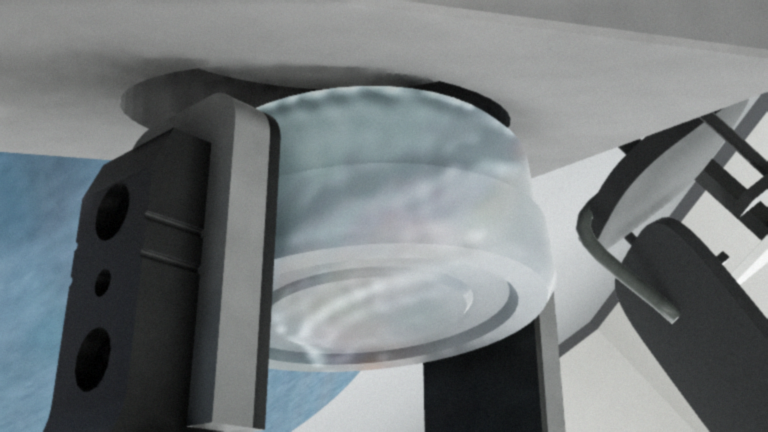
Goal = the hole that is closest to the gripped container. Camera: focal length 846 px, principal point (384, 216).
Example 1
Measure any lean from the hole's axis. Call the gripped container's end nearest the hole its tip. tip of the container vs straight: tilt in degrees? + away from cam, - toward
+19°
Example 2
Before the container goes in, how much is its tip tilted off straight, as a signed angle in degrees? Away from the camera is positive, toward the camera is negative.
+19°
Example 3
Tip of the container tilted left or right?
Left
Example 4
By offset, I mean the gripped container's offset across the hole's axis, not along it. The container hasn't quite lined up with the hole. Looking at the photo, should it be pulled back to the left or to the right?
It should be pulled back to the left.
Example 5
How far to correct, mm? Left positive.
6 mm
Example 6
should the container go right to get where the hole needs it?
no
